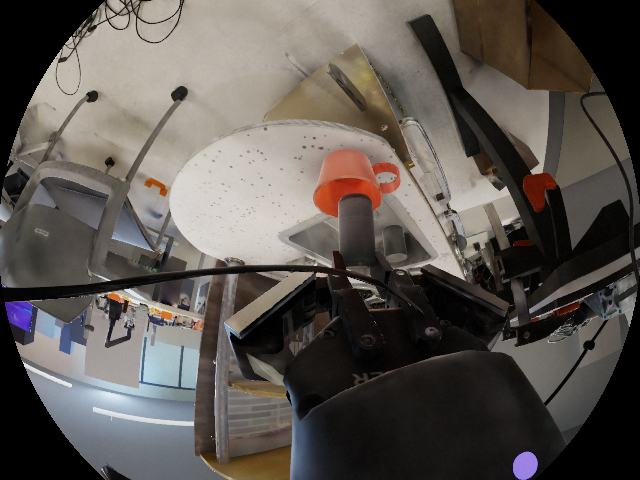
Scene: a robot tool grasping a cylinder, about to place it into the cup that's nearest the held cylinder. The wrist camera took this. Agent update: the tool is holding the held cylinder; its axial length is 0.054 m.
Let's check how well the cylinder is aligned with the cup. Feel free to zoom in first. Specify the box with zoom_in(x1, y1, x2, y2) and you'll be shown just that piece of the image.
zoom_in(290, 140, 470, 320)
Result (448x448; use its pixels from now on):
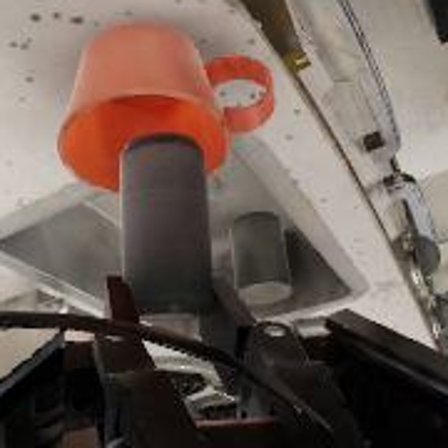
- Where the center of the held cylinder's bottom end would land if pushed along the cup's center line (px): (161, 138)
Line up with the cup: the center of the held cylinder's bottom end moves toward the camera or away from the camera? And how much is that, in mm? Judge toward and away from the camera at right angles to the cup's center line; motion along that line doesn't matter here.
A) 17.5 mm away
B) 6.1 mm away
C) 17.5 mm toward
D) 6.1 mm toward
B
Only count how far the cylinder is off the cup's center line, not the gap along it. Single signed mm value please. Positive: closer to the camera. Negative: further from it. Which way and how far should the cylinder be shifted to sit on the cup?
-6.1
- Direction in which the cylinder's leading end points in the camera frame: [0.00, -0.98, 0.22]
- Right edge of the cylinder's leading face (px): (200, 145)
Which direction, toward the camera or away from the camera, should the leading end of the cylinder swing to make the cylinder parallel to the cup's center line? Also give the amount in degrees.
Away, 15°
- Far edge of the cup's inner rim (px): (148, 194)
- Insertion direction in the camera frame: [0.03, -0.89, 0.46]
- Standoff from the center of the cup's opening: 3.7 mm
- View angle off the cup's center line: 52°
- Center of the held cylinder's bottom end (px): (161, 147)
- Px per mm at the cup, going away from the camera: 1.8
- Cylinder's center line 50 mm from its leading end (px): (168, 304)
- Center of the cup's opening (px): (144, 150)
